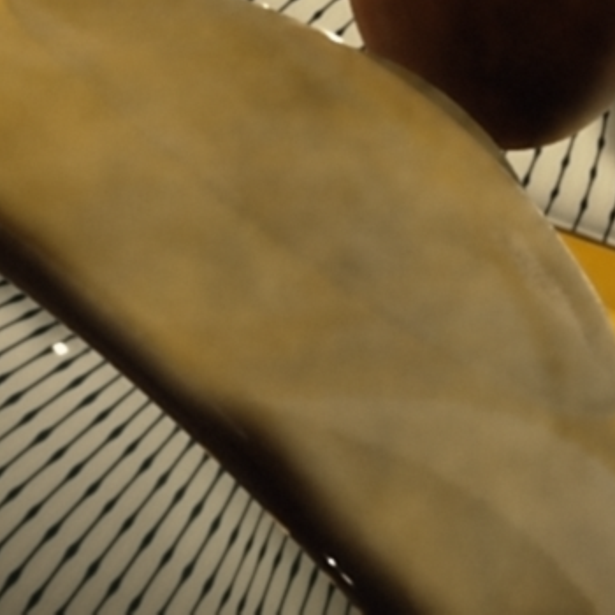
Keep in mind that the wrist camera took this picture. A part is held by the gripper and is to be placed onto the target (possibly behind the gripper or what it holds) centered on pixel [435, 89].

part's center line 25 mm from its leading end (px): (260, 343)
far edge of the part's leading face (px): (309, 289)

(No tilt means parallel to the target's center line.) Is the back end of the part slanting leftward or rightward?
It slants leftward.

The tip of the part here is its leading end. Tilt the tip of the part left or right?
Left
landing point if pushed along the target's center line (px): (422, 96)

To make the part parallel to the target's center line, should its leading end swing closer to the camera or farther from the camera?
closer

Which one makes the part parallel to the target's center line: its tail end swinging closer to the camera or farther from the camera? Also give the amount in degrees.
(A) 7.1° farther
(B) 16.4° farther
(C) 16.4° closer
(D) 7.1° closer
B
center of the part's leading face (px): (367, 195)

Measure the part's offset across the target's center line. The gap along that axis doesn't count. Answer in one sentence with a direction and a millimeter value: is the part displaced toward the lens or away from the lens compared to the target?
It is displaced 3 mm away from the lens.
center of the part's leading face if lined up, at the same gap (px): (379, 189)
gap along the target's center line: 1.6 cm
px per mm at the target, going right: 7.9
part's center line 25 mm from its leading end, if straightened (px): (265, 377)
